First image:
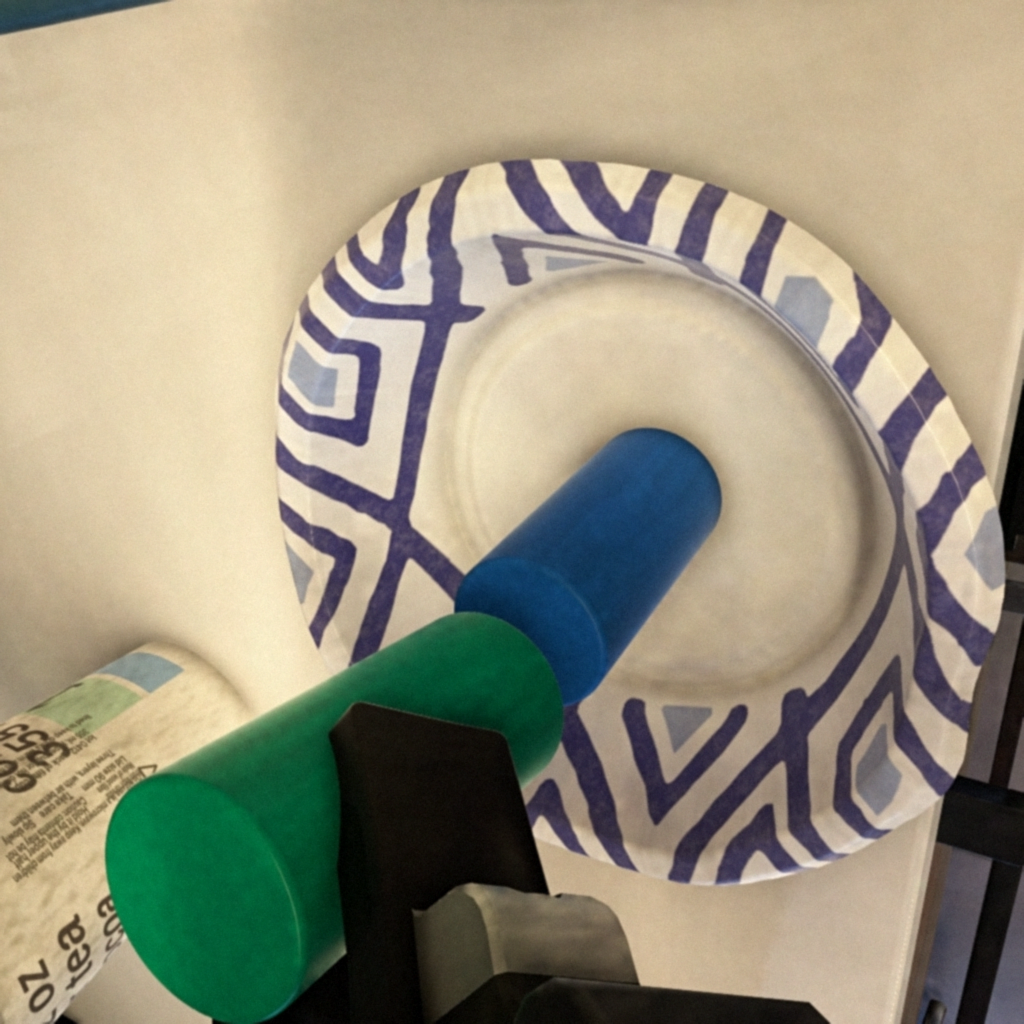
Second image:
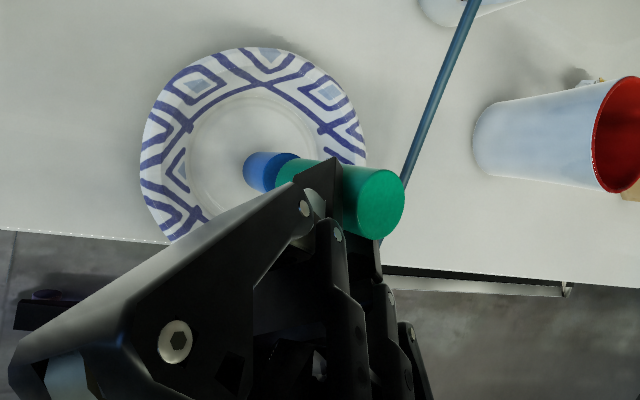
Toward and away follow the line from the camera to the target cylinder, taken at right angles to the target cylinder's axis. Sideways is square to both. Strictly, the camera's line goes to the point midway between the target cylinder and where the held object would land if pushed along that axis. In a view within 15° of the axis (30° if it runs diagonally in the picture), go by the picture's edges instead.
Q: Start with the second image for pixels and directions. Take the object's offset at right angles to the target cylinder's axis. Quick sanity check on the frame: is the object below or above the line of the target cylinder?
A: Below
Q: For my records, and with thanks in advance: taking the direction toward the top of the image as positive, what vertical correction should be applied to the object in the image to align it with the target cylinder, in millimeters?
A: +2.1 mm
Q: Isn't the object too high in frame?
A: No
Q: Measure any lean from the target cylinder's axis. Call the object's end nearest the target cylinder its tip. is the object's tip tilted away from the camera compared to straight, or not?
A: no
